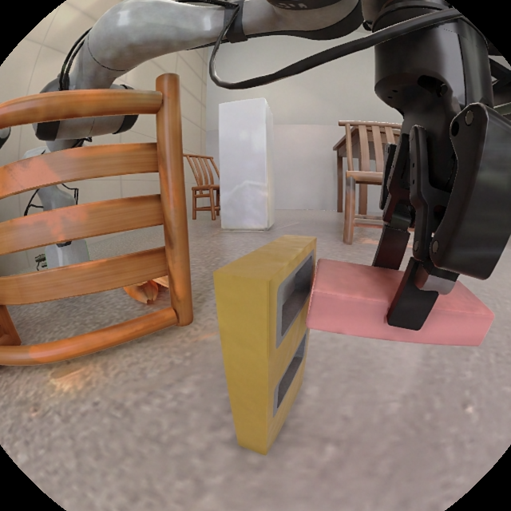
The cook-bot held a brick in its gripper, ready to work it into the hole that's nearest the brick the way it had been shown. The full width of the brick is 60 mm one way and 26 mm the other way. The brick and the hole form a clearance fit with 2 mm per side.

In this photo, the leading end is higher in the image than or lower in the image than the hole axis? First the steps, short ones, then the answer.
Leading end at (312, 288), hole at (299, 290)
Gap along the axis ≈ 6.0 mm
Pushed straight in, it lands at (304, 286)
Its miss has a component of 4.3 px toward the top of the picture
Scale that way ≈ 1.53 px/mm
Offset = 4.3 / 1.53 = 2.8 mm
=> higher
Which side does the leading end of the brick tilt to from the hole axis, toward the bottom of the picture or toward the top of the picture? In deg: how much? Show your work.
Leading end at (312, 288)
50 mm back along its center line: (383, 299)
If it were straight, that would be at (386, 297)
The difference has a component of 1.7 px toward the bottom of the picture
At about 1.54 px/mm, that's 1.7 / 1.54 = 1.1 mm
Its tail end leans asin(1.1 / 50) = 1° that way, so its leading end points toward the top of the picture
=> up, 1 deg
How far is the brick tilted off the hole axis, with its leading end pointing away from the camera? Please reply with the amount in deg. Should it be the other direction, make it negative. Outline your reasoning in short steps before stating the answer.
If it were straight, the brick would be seen about 80° from end-on
It's seen about 89° from end-on
Its tail end leans 89 - 80 = 9° further from the camera, so its leading end points nearer to the camera
=> -9
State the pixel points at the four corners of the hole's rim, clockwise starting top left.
(312, 254), (309, 291), (281, 338), (282, 288)
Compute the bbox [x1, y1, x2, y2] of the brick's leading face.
[304, 257, 318, 328]
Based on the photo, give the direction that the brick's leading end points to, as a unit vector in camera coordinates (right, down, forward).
[-0.94, -0.15, 0.29]
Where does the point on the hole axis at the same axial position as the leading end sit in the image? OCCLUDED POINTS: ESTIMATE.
(308, 291)
